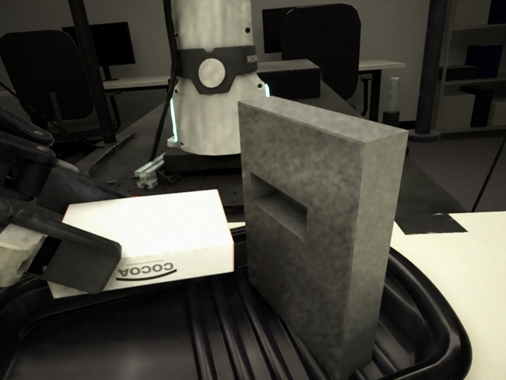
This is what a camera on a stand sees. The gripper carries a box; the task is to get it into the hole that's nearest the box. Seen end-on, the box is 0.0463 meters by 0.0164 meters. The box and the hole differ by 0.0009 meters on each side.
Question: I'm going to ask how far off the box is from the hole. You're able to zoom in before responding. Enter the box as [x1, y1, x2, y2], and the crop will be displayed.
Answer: [10, 90, 300, 380]
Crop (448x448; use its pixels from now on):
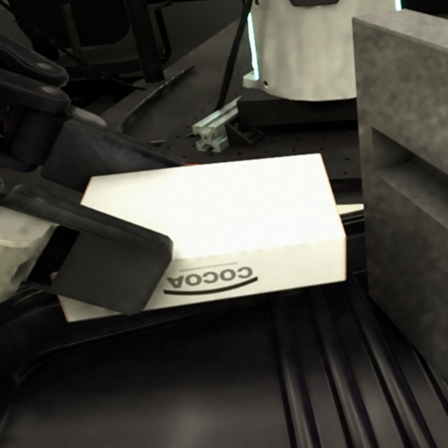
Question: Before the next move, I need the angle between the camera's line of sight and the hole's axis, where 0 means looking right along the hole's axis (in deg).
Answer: 61
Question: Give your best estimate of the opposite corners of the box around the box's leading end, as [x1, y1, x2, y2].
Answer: [320, 152, 346, 281]
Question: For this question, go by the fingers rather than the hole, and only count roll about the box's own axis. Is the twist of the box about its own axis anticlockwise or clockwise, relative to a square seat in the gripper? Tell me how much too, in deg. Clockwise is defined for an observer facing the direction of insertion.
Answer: 6° clockwise
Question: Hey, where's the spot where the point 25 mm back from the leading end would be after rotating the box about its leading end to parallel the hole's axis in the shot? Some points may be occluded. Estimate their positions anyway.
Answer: [256, 236]
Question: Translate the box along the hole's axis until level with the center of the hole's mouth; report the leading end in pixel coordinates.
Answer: [398, 188]
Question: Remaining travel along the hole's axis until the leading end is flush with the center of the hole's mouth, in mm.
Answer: 24.7 mm
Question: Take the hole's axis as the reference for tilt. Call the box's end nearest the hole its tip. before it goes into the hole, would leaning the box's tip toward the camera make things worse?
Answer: yes
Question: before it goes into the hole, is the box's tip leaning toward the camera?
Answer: yes
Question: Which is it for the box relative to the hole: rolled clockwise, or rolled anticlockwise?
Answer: Clockwise
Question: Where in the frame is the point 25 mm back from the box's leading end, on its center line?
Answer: [251, 221]
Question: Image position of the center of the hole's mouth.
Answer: [410, 176]
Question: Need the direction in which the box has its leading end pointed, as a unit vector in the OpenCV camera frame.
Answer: [0.97, -0.10, 0.22]
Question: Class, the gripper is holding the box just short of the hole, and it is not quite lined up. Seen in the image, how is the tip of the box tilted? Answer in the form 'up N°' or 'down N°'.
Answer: down 12°
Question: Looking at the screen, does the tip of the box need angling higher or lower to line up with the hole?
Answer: Higher
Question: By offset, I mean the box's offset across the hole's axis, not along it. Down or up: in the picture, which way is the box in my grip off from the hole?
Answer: down
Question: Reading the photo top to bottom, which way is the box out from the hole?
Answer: Toward the bottom
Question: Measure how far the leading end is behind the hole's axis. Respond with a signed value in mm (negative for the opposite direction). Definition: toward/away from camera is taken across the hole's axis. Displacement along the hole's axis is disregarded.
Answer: 11.2
